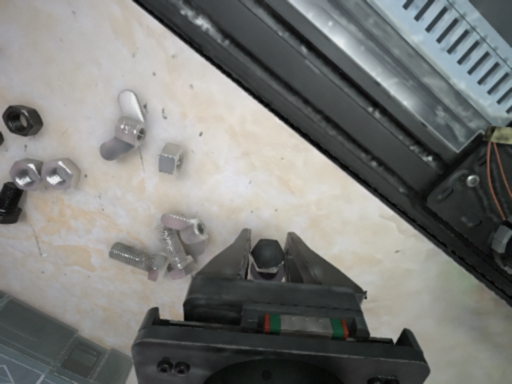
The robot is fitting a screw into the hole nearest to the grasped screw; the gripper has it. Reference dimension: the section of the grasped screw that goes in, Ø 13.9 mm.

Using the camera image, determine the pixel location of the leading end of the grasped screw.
(265, 266)

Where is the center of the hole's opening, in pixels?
(267, 269)

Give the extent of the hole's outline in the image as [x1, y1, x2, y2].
[257, 260, 278, 279]

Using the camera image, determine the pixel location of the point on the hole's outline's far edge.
(269, 260)

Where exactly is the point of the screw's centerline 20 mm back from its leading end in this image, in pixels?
(267, 259)

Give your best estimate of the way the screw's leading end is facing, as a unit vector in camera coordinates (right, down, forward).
[-0.02, 0.50, 0.87]

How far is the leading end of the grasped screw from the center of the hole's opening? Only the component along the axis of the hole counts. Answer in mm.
9.1 mm

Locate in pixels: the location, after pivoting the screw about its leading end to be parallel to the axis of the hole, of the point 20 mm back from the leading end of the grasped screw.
(268, 253)

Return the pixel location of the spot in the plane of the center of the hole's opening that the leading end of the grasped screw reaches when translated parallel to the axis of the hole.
(264, 271)

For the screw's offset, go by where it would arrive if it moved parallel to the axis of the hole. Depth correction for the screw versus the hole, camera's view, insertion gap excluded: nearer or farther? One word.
farther

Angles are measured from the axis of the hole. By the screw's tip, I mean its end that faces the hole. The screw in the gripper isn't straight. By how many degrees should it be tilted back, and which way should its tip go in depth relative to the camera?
14°, tip toward the camera

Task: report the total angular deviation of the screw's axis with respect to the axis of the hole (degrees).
14°
